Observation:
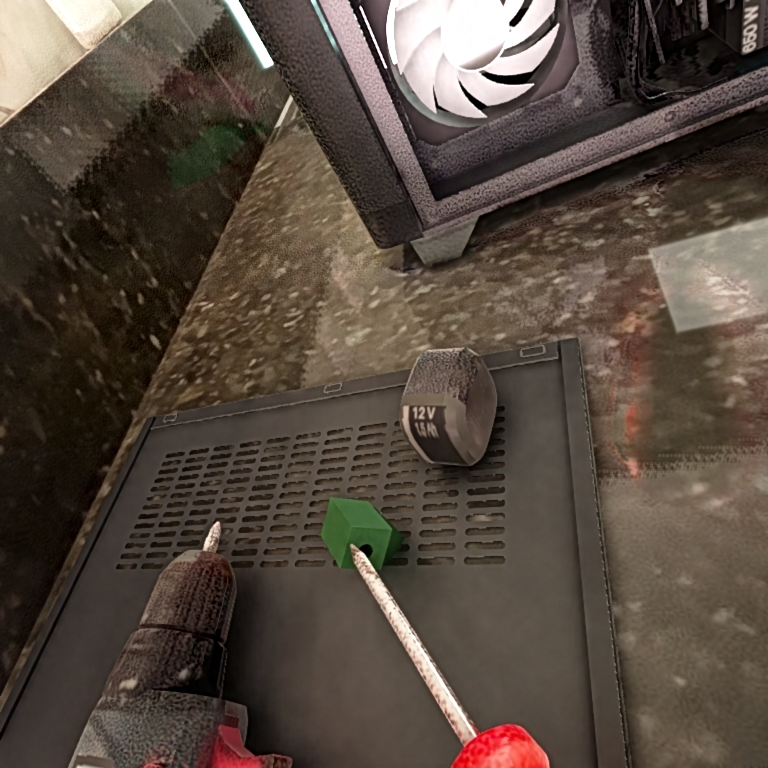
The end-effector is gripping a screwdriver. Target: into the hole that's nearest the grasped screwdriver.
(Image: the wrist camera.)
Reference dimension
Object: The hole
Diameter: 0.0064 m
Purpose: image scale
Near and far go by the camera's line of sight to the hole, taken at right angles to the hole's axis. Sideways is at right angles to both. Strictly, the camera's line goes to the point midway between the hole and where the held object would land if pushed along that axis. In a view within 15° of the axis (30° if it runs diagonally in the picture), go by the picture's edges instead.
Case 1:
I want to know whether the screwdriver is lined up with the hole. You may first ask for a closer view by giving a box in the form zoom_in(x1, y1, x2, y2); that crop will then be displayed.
zoom_in(290, 490, 410, 610)
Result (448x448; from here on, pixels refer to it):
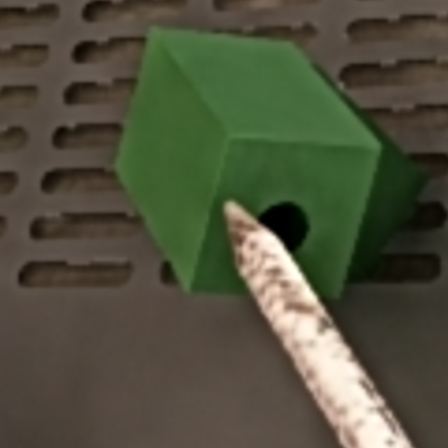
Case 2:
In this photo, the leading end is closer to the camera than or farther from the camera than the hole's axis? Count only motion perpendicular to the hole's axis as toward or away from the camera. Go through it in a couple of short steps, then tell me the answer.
Leading end at (229, 206), hole at (280, 230)
Gap along the axis ≈ 4.2 mm
Pushed straight in, it lands at (216, 187)
Its miss has a component of 73.5 px closer to the camera
Scale that way ≈ 7.9 px/mm
Offset = 73.5 / 7.9 = 9.3 mm
Final answer: closer
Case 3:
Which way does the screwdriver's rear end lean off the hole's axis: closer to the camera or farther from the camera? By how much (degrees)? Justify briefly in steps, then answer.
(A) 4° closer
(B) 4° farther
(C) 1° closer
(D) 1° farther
Leading end at (229, 206)
30 mm back along its center line: (341, 391)
If it were straight, that would be at (340, 371)
The difference has a component of 17.1 px farther from the camera
At about 8.98 px/mm, that's 17.1 / 8.98 = 1.9 mm
Its rear end leans asin(1.9 / 30) = 4° that way, so its leading end points closer to the camera
Final answer: B
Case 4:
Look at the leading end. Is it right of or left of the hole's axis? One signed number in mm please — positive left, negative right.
3.0
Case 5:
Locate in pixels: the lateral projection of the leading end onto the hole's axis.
(294, 250)
